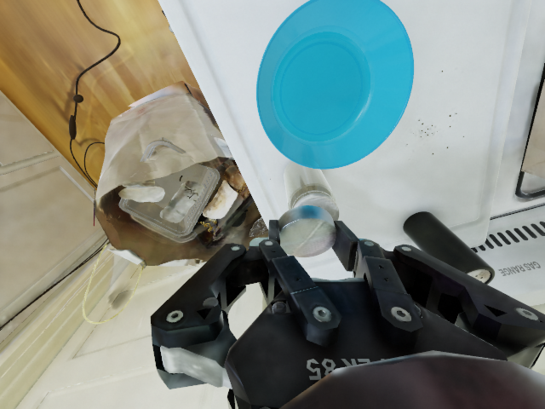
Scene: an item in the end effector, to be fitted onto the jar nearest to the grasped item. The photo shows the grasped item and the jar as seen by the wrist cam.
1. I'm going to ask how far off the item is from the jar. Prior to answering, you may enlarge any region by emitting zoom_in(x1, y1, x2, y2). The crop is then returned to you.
zoom_in(240, 140, 360, 260)
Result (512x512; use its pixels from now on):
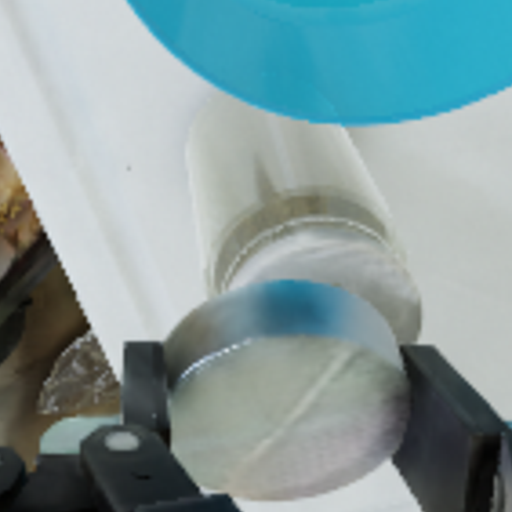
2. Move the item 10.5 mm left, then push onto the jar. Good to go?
Not yet. That move goes the wrong way. Tilt the item's tail end 2.5° right and 9.0° to the near side, pivoting on its leading end. Move the item 10.5 mm right. Then slide it straight on.
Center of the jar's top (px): (322, 331)
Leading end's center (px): (274, 368)
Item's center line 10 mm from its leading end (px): (281, 409)
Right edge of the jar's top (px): (424, 305)
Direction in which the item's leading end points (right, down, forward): [-0.01, -0.65, 0.76]
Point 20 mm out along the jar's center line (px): (344, 397)
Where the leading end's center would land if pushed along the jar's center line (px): (269, 344)
